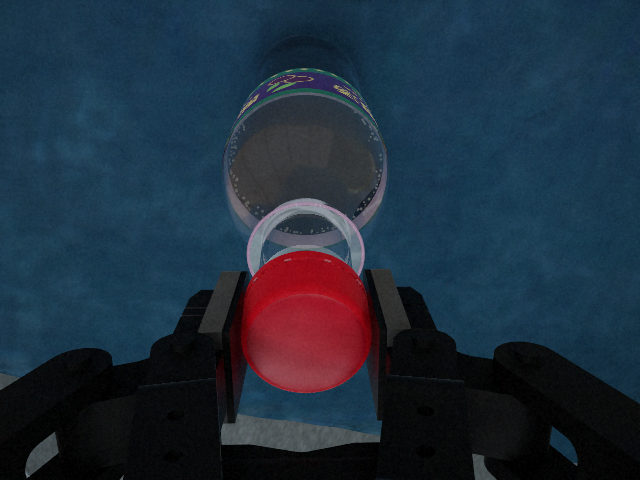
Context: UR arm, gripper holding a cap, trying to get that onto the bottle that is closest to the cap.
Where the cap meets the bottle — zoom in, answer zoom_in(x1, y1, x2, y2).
zoom_in(220, 200, 420, 400)
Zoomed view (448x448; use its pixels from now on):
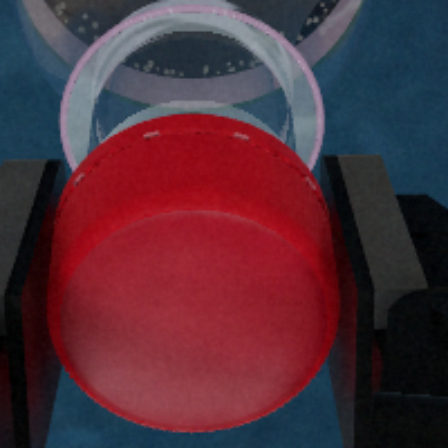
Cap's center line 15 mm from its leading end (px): (193, 313)
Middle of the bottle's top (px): (192, 196)
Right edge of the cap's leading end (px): (329, 234)
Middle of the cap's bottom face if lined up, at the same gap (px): (192, 221)
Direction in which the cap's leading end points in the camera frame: [-0.03, -0.44, 0.90]

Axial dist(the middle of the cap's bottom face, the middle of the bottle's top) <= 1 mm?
No

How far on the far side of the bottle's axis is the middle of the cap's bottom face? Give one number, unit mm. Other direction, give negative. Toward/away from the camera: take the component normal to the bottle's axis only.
2

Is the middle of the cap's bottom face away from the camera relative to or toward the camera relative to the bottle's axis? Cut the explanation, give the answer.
Away
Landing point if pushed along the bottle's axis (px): (192, 209)
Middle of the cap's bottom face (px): (192, 234)
